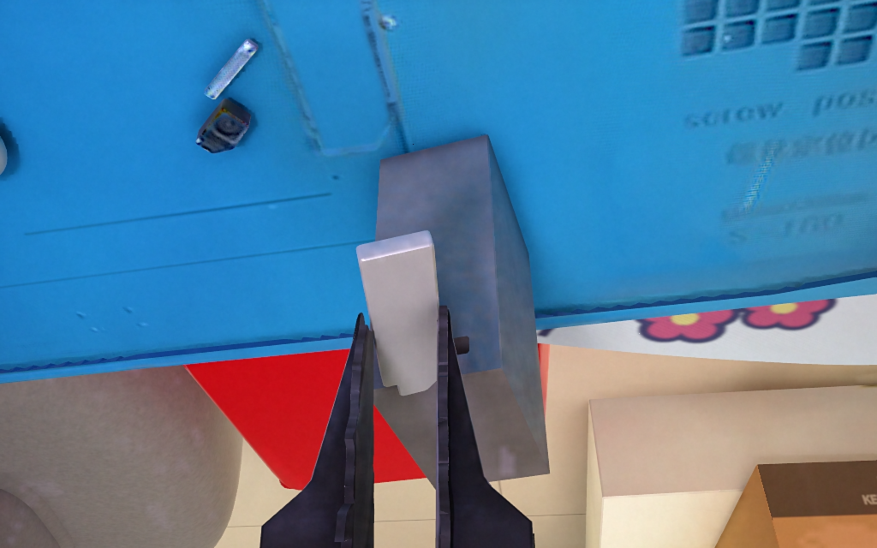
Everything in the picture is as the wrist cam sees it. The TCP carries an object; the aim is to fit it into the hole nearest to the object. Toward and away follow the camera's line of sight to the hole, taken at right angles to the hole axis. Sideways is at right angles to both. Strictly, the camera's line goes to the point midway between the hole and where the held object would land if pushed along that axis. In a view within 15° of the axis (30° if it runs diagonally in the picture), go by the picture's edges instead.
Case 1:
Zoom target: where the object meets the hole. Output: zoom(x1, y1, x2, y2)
zoom(180, 230, 480, 530)
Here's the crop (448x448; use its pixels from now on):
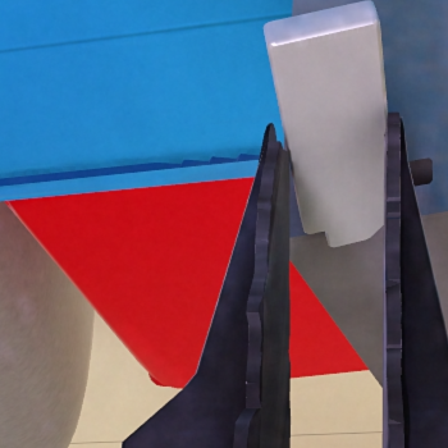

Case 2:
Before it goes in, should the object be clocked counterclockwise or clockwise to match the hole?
clockwise

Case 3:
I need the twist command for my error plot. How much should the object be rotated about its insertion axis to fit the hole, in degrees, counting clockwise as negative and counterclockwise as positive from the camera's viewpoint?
-14.1°

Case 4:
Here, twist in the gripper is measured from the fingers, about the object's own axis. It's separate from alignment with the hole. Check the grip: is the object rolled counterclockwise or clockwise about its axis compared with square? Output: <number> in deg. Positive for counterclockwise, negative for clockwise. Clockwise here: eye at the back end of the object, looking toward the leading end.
14.5

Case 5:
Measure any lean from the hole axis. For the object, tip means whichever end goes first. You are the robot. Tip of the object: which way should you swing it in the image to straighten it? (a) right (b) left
a

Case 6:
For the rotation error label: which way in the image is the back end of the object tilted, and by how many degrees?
Right, 12.9°

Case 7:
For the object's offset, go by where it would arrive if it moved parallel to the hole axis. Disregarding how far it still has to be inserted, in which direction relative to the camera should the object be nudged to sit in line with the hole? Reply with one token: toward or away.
away
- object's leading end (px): x=352, y=233
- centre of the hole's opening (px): x=387, y=177
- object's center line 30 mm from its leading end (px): x=329, y=72
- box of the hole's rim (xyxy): [343, 157, 432, 198]
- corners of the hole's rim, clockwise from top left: x=343, y=172, x=432, y=157, x=432, y=183, x=343, y=198
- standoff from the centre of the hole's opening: 3.9 mm
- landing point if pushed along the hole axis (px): x=362, y=249
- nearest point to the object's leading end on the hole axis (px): x=378, y=160
